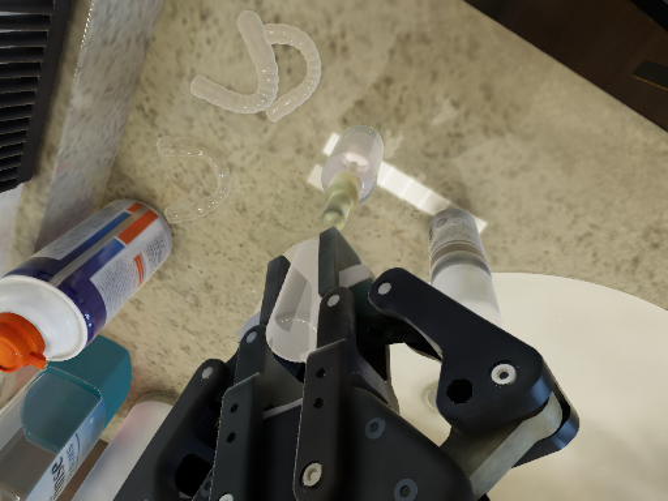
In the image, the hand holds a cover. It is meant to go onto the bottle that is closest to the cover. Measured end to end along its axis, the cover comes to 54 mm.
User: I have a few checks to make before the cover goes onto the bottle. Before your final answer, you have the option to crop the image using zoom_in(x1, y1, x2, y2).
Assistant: zoom_in(230, 180, 380, 330)
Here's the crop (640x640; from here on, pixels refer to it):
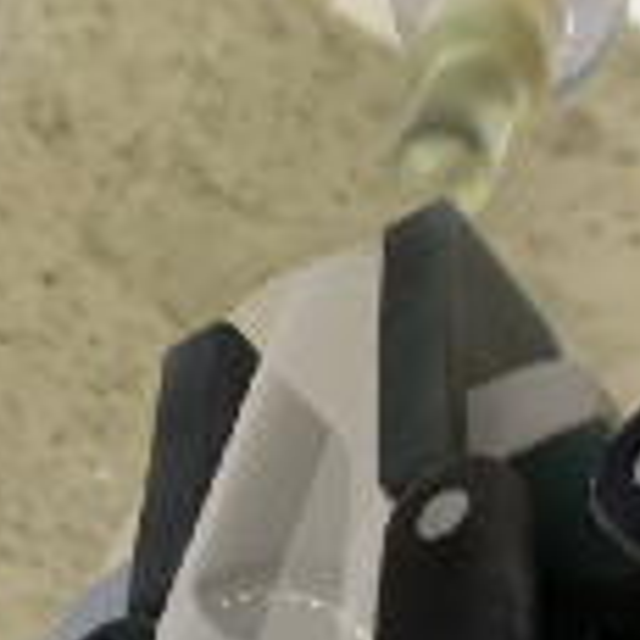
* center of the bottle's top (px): (440, 175)
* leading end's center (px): (382, 339)
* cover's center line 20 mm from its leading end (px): (353, 446)
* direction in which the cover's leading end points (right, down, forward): [0.10, -0.46, 0.88]
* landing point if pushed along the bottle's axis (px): (430, 201)
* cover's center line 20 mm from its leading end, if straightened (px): (344, 447)
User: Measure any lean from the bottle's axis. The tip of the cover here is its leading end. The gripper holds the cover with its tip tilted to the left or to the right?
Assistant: The tip is tilted to the left.
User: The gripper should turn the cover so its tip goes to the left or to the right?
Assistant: So the tip goes to the right.
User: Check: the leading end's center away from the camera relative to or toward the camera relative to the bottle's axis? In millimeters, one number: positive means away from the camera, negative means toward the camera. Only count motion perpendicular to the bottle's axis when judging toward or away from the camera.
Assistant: 3
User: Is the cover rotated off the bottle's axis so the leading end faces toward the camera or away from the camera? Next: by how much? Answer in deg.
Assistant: 1° away
